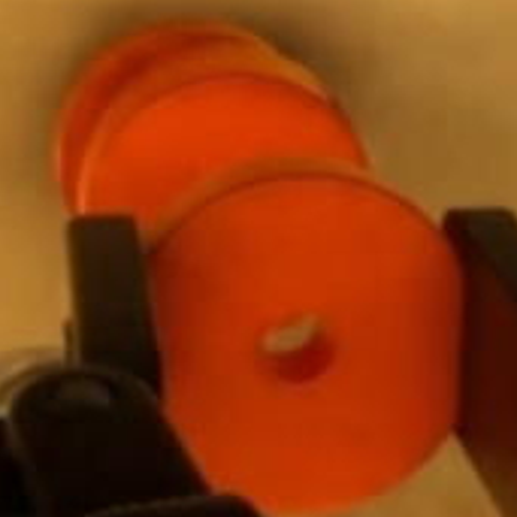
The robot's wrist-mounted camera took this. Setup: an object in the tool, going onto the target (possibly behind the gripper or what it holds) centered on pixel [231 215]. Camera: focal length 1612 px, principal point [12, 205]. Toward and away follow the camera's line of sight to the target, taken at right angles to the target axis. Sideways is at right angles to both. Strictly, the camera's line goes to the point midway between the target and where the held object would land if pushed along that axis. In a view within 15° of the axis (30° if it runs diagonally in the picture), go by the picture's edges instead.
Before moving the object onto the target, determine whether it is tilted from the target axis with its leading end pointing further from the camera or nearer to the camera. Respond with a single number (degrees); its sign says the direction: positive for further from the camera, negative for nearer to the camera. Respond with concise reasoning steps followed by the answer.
If it were straight, the object would be seen about 28° from end-on
It's seen about 20° from end-on
Its back end leans 28 - 20 = 8° nearer to the camera, so its leading end points further from the camera
Answer: 8
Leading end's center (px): [284, 320]
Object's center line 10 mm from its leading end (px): [300, 350]
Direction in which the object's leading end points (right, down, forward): [0.00, -0.24, 0.97]
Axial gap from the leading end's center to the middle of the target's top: 32.2 mm
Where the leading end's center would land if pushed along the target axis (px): [228, 212]
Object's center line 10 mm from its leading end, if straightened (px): [305, 361]
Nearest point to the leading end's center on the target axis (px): [287, 323]
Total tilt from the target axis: 8°
